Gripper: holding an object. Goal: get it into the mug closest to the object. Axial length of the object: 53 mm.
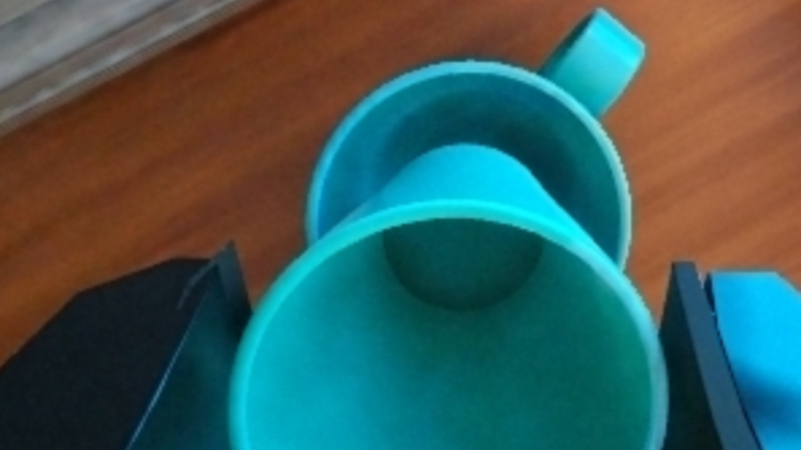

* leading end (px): (464, 228)
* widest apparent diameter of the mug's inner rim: 307 px
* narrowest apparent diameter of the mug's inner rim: 297 px
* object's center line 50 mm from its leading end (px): (454, 396)
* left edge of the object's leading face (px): (375, 230)
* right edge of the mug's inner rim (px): (622, 222)
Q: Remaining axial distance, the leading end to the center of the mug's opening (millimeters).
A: Unclear when looking along the axis: roughly 3 to 16 mm. A side view would help.
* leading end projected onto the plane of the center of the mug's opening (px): (465, 221)
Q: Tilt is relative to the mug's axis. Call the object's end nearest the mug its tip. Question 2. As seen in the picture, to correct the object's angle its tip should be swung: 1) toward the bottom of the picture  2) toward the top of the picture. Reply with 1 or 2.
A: 1
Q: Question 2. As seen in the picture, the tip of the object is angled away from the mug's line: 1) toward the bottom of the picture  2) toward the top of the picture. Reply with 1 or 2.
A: 2
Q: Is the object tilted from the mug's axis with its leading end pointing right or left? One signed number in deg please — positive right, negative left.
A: 0
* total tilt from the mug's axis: 4°
